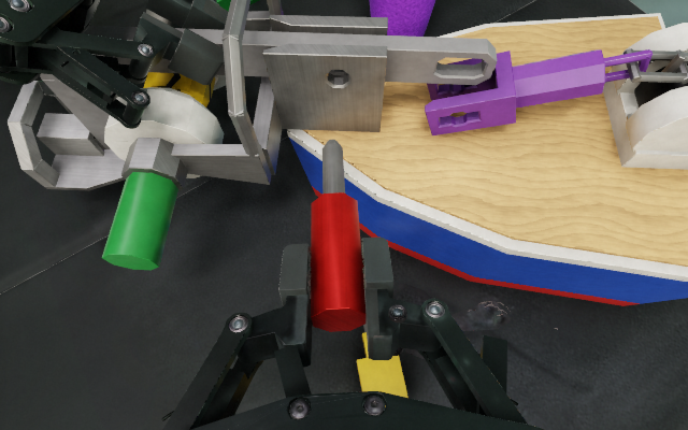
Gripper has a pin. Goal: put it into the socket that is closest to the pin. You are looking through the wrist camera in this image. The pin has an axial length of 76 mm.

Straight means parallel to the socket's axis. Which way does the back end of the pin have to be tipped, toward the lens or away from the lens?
Away from the lens
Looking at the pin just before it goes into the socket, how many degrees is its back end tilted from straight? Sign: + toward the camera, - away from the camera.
+14.3°
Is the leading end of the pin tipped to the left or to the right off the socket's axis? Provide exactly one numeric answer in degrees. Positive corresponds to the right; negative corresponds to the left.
-5.0
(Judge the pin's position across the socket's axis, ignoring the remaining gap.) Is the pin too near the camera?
No
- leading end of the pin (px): [332, 142]
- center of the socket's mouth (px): [338, 79]
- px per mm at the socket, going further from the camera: 1.6
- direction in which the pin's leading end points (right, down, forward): [-0.04, -0.79, 0.61]
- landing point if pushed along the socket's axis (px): [337, 82]
